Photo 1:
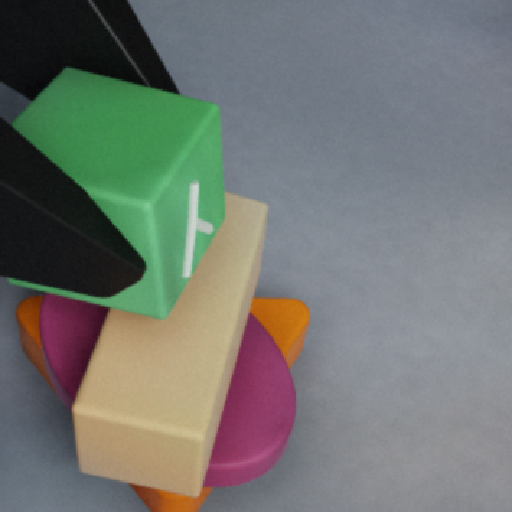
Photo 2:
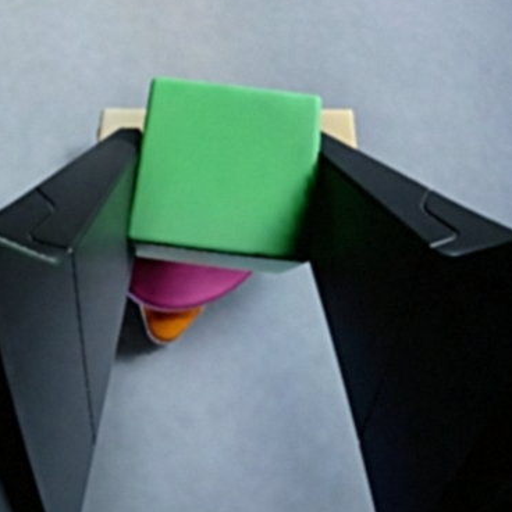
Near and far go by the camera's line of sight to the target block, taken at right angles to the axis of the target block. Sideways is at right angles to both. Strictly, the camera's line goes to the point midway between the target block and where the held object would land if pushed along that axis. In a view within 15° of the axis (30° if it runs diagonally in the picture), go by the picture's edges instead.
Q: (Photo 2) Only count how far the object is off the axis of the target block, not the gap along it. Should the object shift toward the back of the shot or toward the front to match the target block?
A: Toward the back
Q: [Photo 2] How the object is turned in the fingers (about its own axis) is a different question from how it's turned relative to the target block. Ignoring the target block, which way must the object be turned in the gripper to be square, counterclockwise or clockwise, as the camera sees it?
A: It must be turned counterclockwise in the gripper.
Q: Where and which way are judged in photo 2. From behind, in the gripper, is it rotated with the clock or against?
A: with
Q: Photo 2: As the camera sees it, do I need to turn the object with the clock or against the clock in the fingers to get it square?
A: against
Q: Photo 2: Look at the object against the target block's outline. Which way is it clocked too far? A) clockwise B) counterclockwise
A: A
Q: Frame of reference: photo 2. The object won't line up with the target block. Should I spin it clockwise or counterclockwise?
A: Spin it 9° counterclockwise.
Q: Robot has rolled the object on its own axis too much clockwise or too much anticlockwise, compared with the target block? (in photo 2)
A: clockwise
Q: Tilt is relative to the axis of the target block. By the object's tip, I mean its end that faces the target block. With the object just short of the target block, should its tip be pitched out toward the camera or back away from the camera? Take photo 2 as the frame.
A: Out toward the camera
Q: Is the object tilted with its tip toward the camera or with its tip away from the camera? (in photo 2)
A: It's tilted 8° with its tip away from the camera.
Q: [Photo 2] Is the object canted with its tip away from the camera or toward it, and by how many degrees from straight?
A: Tip away from the camera, 8°
